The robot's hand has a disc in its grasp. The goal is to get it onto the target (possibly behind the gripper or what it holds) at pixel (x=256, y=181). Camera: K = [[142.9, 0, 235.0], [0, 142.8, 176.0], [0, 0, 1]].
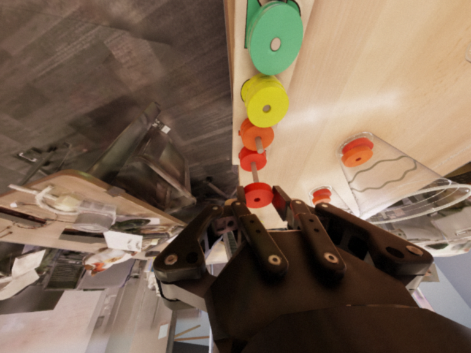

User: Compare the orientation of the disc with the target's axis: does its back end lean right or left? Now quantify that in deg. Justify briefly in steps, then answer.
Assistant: Leading end at [256, 192]
10 mm back along its center line: [257, 199]
If it were straight, that would be at [257, 200]
The difference has a component of 0.1 px right
At about 0.9 px/mm, that's 0.1 / 0.9 = 0.1 mm
Its back end leans asin(0.1 / 10) = 1° that way, so its leading end points left
Answer: Right, 1°
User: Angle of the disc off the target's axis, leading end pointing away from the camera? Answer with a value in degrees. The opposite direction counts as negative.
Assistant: 7
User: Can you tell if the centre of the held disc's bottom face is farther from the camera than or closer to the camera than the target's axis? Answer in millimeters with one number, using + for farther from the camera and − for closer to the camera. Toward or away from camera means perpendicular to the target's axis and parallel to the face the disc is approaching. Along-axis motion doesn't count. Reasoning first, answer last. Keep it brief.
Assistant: Leading end at [256, 192], target at [256, 181]
Gap along the axis ≈ 16.4 mm
Pushed straight on, it lands at [254, 181]
Its miss has a component of 1.0 px closer to the camera
Scale that way ≈ 0.46 px/mm
Offset = 1.0 / 0.46 = 2.2 mm
Answer: -2.2
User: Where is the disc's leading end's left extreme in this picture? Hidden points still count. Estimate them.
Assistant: [240, 195]
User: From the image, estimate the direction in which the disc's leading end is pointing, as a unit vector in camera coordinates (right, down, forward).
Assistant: [-0.05, -0.72, 0.70]
